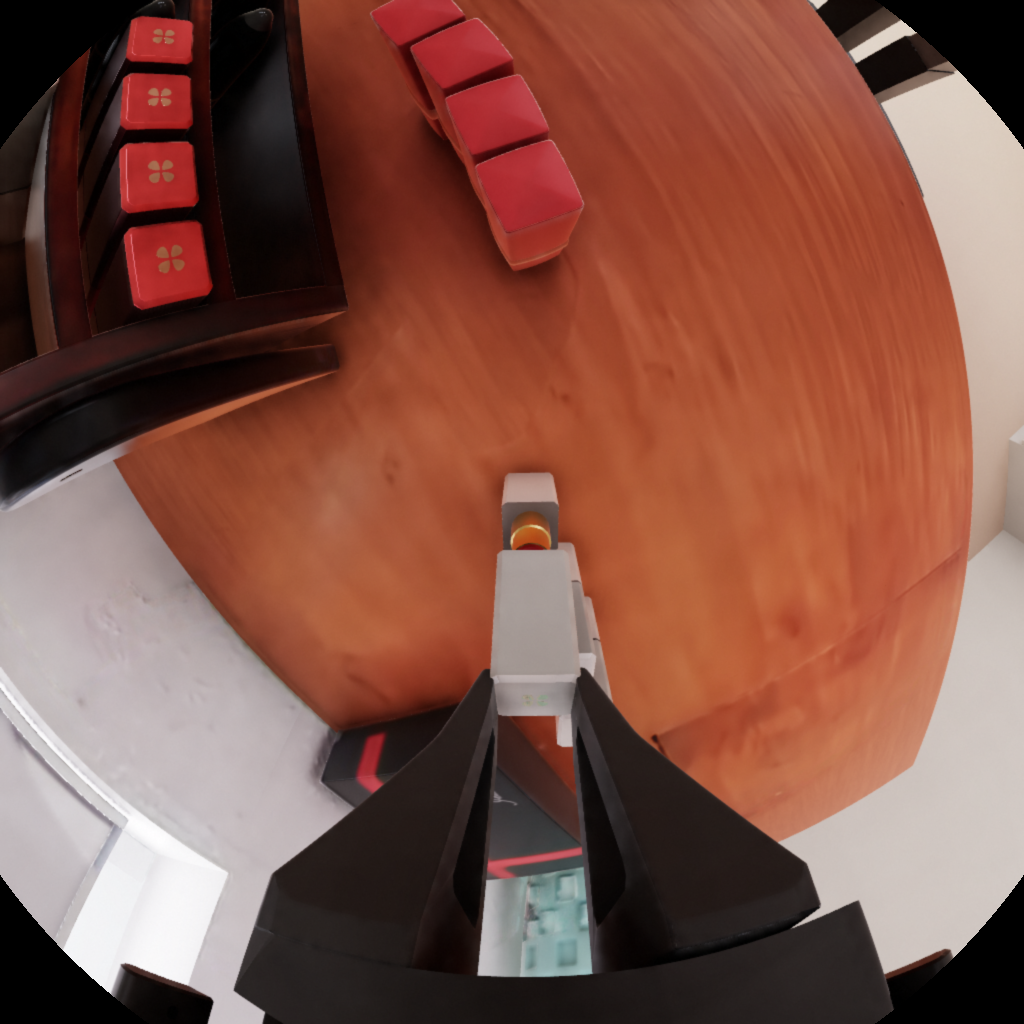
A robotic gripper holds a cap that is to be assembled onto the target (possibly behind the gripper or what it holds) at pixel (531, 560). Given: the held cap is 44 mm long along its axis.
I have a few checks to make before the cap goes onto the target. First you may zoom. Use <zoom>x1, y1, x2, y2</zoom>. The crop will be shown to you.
<zoom>400, 500, 610, 710</zoom>
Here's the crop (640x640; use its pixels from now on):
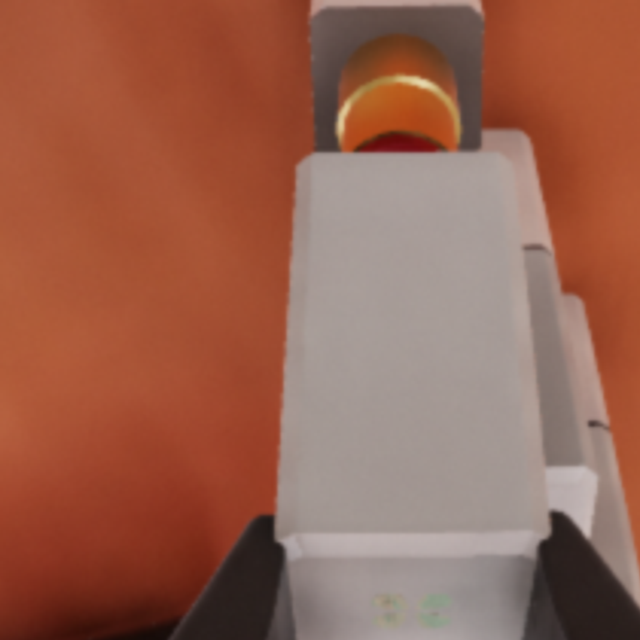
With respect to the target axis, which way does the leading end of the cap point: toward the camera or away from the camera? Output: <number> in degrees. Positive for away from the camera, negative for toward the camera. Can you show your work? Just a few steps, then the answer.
Leading end at (404, 227)
30 mm back along its center line: (409, 472)
If it were straight, that would be at (409, 417)
The difference has a component of 61.5 px away from the camera
At about 8.51 px/mm, that's 61.5 / 8.51 = 7.2 mm
Its tail end leans asin(7.2 / 30) = 14° that way, so its leading end points toward the camera
=> -14
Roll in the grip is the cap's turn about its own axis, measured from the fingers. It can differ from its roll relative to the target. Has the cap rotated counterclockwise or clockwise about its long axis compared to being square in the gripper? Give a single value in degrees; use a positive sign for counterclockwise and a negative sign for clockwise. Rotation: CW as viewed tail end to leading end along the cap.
-1
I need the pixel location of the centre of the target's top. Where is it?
(400, 183)
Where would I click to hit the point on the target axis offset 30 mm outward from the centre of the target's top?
(405, 352)
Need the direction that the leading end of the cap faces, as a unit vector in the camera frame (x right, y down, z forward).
[0.02, -0.62, 0.79]
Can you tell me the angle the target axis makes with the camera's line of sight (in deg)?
31 degrees
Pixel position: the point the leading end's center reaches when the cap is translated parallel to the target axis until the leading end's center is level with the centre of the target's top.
(403, 183)
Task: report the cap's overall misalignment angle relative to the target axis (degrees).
14 degrees
